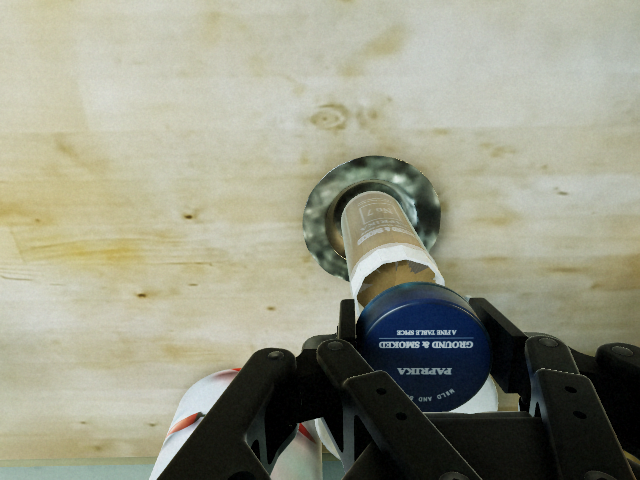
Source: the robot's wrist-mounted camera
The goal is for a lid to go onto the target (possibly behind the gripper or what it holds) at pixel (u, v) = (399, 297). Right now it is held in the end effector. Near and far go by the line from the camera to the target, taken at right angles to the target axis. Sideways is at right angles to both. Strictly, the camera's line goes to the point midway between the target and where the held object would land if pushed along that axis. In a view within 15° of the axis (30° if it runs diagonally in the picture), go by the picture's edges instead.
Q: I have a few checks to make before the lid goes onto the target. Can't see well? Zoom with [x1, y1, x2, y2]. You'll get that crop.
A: [280, 200, 510, 430]
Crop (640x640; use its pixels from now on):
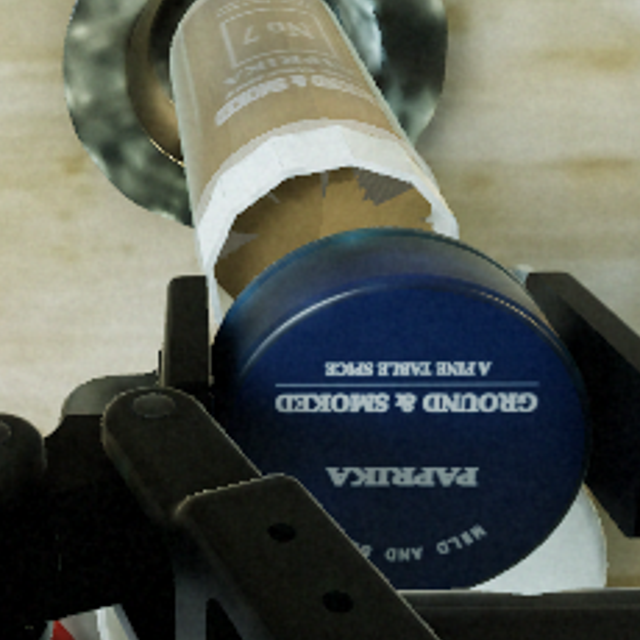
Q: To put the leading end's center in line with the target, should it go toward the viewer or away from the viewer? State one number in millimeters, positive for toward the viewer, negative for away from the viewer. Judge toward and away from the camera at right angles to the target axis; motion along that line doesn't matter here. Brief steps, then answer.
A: Leading end at (378, 386), target at (333, 272)
Gap along the axis ≈ 31.1 mm
Pushed straight on, it lands at (333, 270)
Its miss has a component of 2.1 px toward the viewer
Scale that way ≈ 4.69 px/mm
Offset = 2.1 / 4.69 = 0.4 mm
Answer: -0.4
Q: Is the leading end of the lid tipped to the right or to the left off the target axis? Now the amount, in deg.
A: 0 degrees
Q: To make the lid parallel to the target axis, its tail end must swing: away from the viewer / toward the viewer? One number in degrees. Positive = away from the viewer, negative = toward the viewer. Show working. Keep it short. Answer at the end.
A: If it were straight, the lid would be seen about 42° from end-on
It's seen about 33° from end-on
Its tail end leans 42 - 33 = 9° toward the viewer, so its leading end points away from the viewer
Answer: 9
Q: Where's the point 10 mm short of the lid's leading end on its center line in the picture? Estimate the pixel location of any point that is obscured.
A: (393, 424)
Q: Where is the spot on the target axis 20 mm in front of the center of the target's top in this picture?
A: (360, 343)
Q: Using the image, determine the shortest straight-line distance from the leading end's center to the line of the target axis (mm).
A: 0.5
